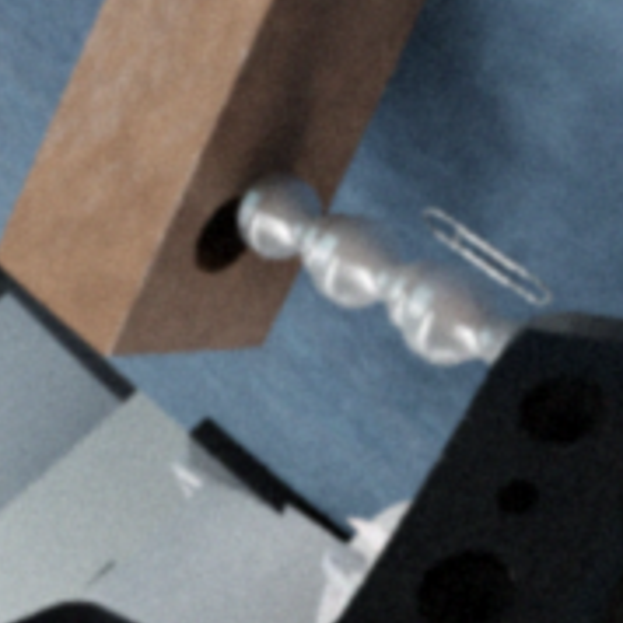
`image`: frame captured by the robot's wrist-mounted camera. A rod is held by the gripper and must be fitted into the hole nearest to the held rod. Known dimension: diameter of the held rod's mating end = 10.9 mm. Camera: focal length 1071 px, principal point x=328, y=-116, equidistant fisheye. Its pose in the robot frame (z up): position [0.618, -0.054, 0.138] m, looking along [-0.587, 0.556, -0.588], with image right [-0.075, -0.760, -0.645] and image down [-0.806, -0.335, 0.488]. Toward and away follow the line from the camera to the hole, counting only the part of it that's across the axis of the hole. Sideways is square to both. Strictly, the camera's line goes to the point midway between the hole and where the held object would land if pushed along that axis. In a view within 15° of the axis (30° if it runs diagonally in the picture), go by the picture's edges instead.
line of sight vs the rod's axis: 41°
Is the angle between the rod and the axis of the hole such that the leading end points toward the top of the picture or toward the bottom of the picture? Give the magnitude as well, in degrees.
down, 1°
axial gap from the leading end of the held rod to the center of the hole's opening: 2.3 mm
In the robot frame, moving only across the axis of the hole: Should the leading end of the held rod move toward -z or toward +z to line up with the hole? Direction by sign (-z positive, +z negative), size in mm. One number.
-5.9
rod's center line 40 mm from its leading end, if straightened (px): x=530, y=364
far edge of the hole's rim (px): x=247, y=246
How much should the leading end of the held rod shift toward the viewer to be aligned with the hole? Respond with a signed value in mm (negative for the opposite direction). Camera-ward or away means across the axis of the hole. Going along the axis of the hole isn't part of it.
1.8
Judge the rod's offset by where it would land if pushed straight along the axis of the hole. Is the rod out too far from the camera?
Yes
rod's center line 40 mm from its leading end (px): x=490, y=333
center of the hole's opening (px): x=227, y=234
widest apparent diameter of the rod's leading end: 83 px
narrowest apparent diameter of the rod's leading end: 63 px
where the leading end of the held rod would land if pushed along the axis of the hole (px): x=257, y=202
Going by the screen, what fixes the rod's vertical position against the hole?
Bring it lower
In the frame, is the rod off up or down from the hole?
up
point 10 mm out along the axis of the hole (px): x=284, y=272
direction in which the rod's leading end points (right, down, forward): [-0.60, -0.09, 0.79]
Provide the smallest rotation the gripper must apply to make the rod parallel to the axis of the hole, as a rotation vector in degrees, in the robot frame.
[7, 0, -17]
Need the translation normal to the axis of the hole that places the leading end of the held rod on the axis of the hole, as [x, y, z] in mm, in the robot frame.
[-0.7, 0.0, 5.9]
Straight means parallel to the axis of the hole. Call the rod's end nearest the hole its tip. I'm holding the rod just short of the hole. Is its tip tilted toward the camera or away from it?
Away from the camera.
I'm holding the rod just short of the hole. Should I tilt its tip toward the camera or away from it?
Toward the camera.
